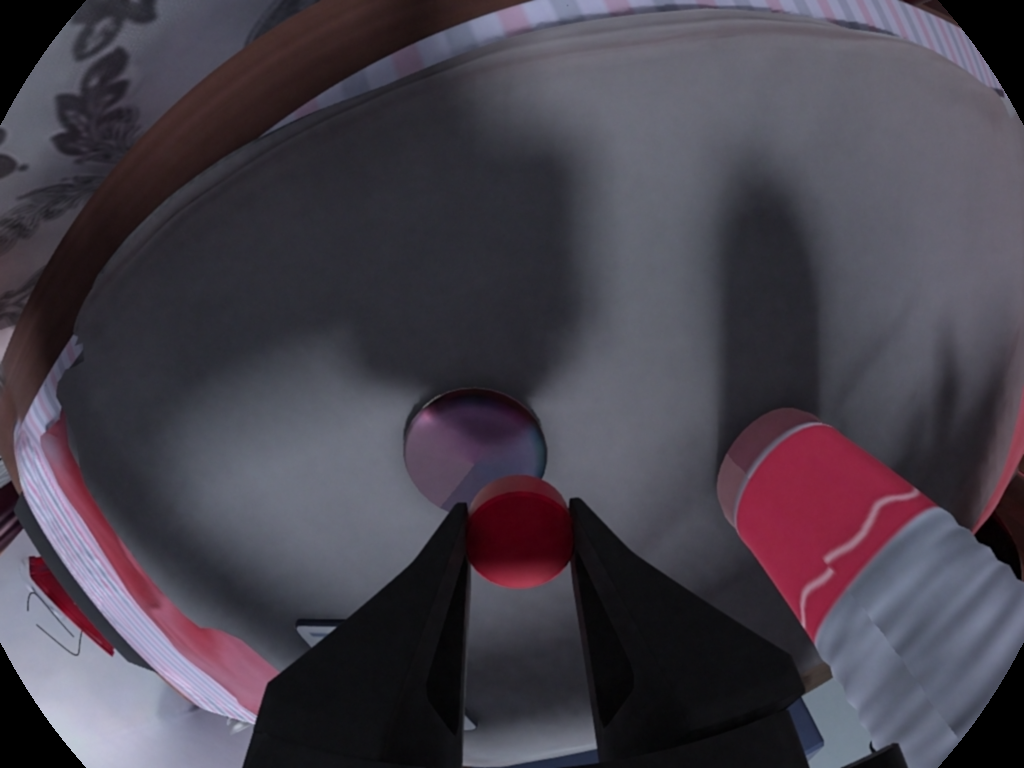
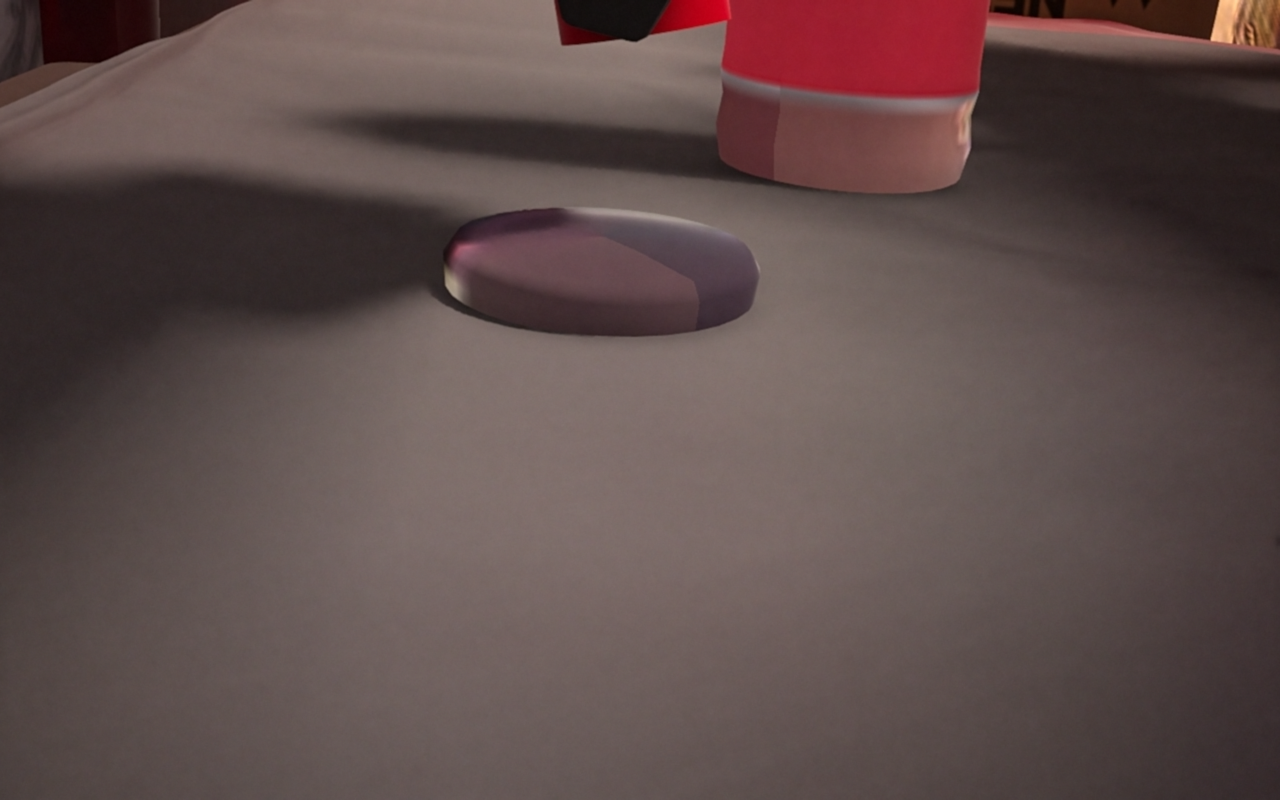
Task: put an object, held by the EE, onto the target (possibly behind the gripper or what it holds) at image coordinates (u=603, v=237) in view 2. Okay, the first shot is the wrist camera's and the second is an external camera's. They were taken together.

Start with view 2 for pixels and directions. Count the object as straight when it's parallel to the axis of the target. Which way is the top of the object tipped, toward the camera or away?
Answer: away
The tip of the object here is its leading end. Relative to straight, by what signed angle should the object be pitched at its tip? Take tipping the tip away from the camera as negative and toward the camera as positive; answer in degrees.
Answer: -4°
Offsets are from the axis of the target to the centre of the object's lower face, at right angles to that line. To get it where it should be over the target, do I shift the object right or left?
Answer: left
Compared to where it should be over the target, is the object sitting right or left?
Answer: right
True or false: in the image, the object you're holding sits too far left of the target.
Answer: False
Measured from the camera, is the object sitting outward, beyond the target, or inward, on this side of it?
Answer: Outward
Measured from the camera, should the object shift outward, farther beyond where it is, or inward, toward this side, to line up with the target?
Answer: Inward
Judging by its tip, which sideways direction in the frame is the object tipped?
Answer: Right
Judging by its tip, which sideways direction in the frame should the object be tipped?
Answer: Left
